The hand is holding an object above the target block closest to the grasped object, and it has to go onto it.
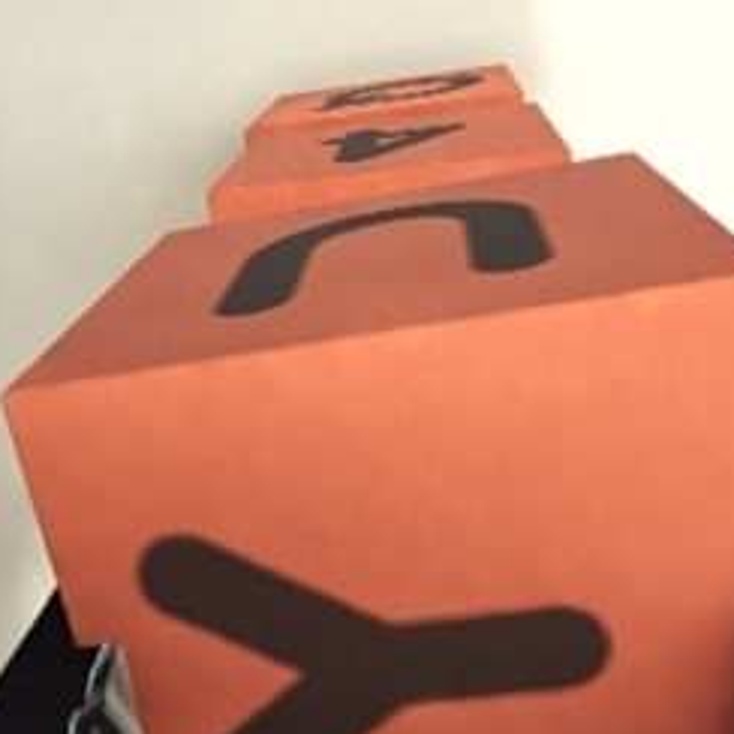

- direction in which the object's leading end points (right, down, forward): [0.05, -0.34, 0.94]
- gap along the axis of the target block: 35 mm
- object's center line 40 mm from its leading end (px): (437, 600)
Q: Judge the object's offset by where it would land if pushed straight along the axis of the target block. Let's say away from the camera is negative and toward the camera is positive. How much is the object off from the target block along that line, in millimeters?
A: +4 mm
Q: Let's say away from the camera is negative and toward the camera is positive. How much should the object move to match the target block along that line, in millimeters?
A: -4 mm
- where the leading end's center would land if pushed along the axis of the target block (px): (432, 315)
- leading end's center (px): (433, 411)
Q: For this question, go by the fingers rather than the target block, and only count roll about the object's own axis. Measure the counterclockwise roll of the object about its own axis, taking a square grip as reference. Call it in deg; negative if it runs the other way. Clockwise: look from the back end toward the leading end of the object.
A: +1
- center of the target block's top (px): (407, 344)
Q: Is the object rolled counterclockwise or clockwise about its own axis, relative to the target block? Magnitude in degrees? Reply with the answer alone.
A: counterclockwise, 3°
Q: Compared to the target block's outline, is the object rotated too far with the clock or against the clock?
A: against
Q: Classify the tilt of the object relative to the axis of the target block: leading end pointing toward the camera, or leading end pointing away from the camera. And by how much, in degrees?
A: away, 1°
